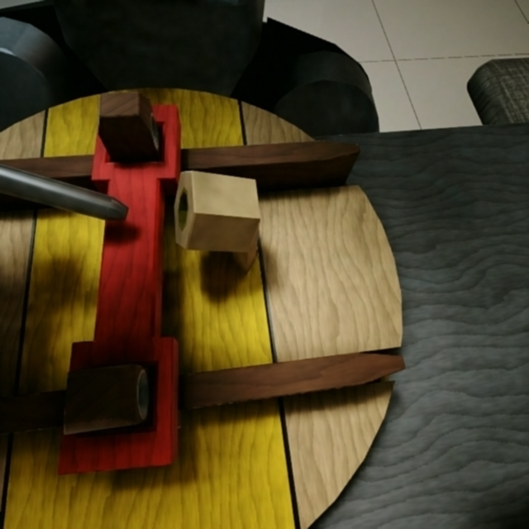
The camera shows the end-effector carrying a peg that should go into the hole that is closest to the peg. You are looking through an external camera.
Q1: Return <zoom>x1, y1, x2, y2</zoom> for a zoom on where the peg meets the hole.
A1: <zoom>0, 130, 210, 340</zoom>
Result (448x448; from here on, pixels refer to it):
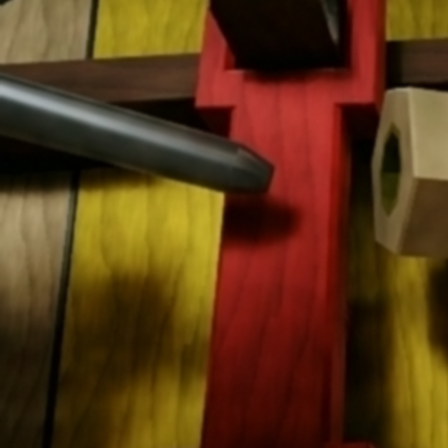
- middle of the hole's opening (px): [390, 169]
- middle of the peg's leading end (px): [272, 179]
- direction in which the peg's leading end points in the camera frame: [0.90, 0.24, 0.36]
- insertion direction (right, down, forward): [0.89, 0.02, 0.45]

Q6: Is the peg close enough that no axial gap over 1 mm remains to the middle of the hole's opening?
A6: no
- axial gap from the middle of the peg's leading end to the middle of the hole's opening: 17 mm
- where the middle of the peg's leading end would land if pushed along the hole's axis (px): [387, 188]
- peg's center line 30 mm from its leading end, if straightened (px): [16, 158]

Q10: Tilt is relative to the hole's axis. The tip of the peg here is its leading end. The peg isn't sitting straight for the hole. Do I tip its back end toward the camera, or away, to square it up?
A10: Toward

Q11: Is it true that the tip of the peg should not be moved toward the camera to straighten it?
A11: Yes

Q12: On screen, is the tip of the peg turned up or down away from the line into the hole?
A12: down

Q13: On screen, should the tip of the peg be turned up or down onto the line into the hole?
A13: up

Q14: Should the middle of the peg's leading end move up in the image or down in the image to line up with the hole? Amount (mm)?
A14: up, 3 mm

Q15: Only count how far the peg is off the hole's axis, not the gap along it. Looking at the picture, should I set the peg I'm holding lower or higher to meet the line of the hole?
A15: higher
